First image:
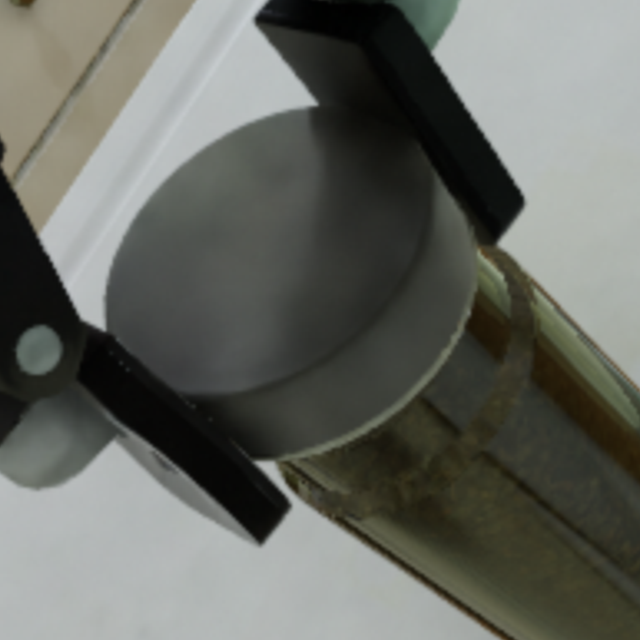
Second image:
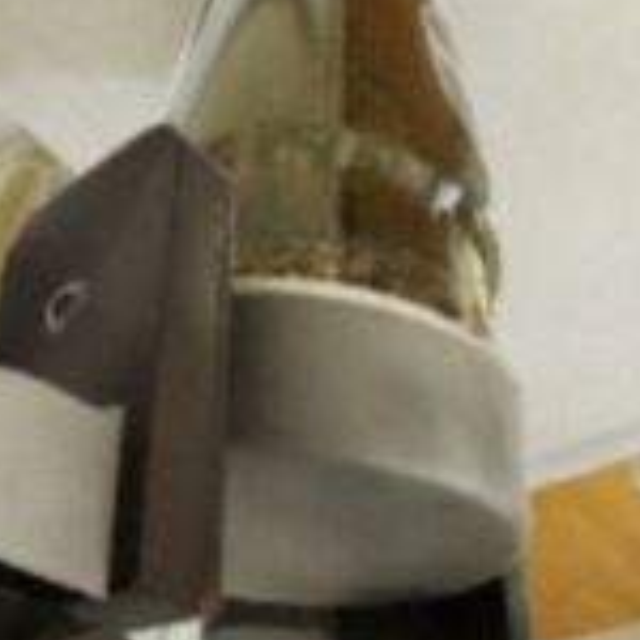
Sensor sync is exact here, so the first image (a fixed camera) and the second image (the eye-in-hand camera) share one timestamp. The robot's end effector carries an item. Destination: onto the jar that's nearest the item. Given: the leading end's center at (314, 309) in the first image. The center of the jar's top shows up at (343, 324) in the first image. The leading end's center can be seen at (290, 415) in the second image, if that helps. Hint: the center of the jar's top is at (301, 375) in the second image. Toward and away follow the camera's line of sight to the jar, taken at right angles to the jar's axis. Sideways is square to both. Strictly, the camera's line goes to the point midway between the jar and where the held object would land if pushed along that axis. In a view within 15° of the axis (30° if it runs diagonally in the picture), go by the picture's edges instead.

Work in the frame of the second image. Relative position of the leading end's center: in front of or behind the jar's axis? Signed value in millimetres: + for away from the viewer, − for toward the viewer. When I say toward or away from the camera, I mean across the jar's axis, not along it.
-1

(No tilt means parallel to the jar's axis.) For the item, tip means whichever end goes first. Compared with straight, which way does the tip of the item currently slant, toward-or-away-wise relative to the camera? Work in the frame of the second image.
Toward the camera
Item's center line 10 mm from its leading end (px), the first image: (276, 262)
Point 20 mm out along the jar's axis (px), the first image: (245, 241)
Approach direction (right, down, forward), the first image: [0.48, 0.43, 0.76]
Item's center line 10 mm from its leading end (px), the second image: (280, 513)
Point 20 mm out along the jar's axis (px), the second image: (286, 553)
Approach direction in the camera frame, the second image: [0.11, -0.77, 0.63]
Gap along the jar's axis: 6 mm
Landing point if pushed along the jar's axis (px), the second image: (294, 370)
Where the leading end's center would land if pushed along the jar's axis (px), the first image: (340, 331)
